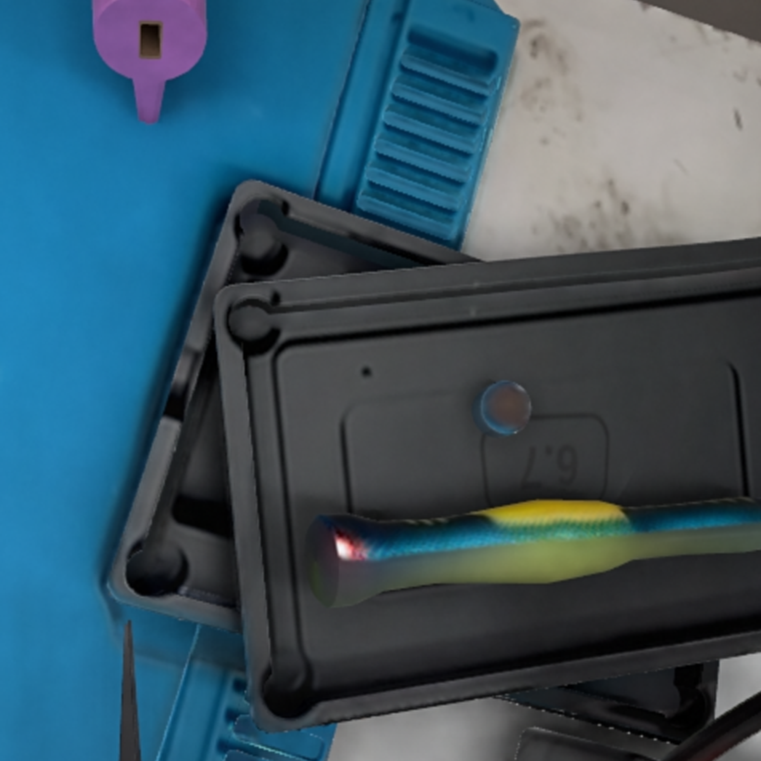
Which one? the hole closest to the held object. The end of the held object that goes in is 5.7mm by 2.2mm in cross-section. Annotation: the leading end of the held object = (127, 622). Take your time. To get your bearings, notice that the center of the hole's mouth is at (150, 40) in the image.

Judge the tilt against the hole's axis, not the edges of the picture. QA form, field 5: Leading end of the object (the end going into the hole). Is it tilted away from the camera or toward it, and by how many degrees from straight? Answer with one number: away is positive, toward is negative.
-4°
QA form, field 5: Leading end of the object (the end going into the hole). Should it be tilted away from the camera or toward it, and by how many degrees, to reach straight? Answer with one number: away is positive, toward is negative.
4°
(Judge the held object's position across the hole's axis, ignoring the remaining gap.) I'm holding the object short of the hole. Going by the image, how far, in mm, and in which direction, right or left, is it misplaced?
6.9 mm, left
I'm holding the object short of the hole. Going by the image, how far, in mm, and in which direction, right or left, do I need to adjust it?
6.9 mm, right
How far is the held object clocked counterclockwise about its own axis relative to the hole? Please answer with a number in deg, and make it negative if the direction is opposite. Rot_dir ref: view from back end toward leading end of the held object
+6
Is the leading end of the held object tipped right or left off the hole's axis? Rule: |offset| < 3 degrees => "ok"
ok
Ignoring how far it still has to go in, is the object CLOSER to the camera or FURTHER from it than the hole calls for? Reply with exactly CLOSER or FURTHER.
FURTHER
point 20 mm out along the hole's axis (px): (153, 154)
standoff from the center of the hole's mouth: 10.20 cm
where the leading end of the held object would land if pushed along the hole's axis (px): (111, 46)
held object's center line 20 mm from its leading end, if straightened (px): (131, 734)
